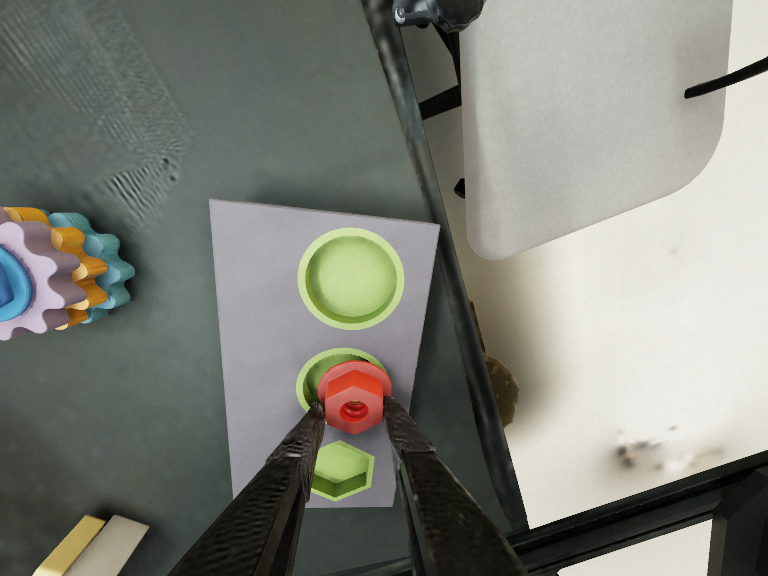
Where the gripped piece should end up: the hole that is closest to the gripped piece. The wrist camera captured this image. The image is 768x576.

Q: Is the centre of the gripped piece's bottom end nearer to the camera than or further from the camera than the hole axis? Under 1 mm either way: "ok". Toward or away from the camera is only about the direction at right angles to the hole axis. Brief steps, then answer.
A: Leading end at (355, 389), hole at (343, 388)
Gap along the axis ≈ 2.2 mm
Pushed straight in, it lands at (355, 386)
Its miss has a component of 3.0 px nearer to the camera
Scale that way ≈ 1.75 px/mm
Offset = 3.0 / 1.75 = 1.7 mm
So: Nearer
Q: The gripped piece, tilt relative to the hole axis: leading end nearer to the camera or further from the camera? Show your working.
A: Leading end at (355, 389)
10 mm back along its center line: (354, 406)
If it were straight, that would be at (354, 404)
The difference has a component of 1.6 px further from the camera
At about 1.89 px/mm, that's 1.6 / 1.89 = 0.8 mm
Its back end leans asin(0.8 / 10) = 5° that way, so its leading end points nearer to the camera
So: Nearer
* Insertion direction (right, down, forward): [-0.08, -0.29, 0.95]
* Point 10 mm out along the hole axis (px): (342, 404)
